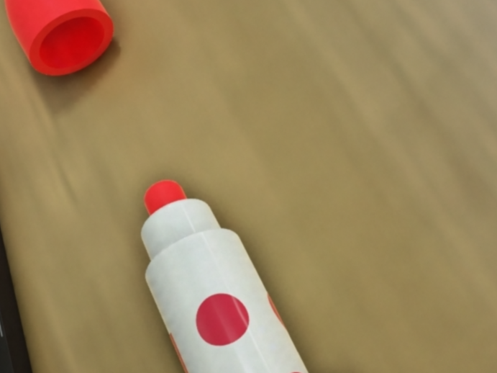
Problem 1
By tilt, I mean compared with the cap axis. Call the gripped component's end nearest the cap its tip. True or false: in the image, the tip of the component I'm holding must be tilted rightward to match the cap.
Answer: False
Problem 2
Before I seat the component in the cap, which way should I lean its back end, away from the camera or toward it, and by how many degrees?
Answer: Away from the camera, by 7 degrees.
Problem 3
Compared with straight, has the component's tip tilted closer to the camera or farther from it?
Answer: Farther from the camera.
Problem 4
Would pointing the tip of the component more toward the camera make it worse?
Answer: No
